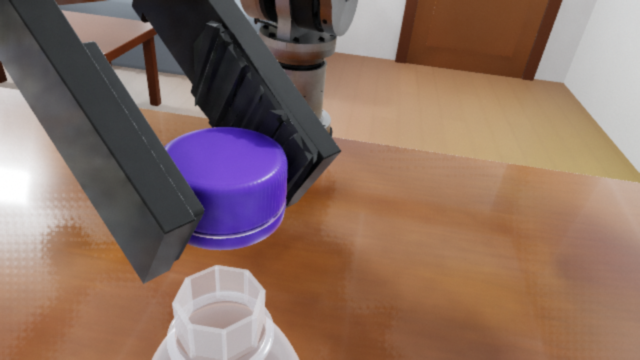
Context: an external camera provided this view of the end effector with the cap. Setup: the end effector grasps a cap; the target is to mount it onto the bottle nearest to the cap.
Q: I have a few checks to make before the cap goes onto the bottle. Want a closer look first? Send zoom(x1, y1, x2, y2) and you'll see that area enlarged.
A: zoom(100, 50, 410, 360)
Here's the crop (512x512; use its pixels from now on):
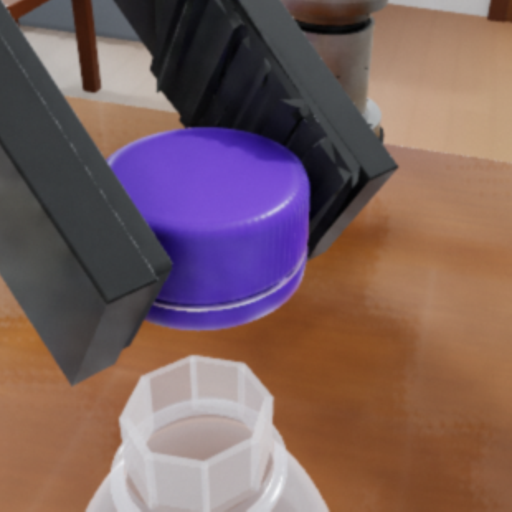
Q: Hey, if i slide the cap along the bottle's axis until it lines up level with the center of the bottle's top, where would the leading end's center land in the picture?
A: (212, 383)
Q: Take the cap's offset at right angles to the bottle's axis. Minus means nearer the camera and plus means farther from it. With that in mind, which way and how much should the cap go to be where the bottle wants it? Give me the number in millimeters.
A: -5 mm
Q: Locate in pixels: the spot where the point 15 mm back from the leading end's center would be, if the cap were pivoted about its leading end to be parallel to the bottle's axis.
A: (204, 179)
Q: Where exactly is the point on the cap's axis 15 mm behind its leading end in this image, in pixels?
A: (203, 180)
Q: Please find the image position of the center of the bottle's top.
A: (198, 406)
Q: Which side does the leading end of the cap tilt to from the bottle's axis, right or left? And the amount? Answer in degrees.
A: right, 1 degree
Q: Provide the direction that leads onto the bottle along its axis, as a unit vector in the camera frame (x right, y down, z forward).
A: [-0.09, 0.83, 0.55]
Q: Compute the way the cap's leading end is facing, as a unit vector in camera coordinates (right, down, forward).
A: [-0.08, 0.83, 0.56]
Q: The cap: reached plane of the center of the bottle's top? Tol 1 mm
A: no
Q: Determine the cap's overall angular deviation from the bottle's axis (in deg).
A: 1 degree
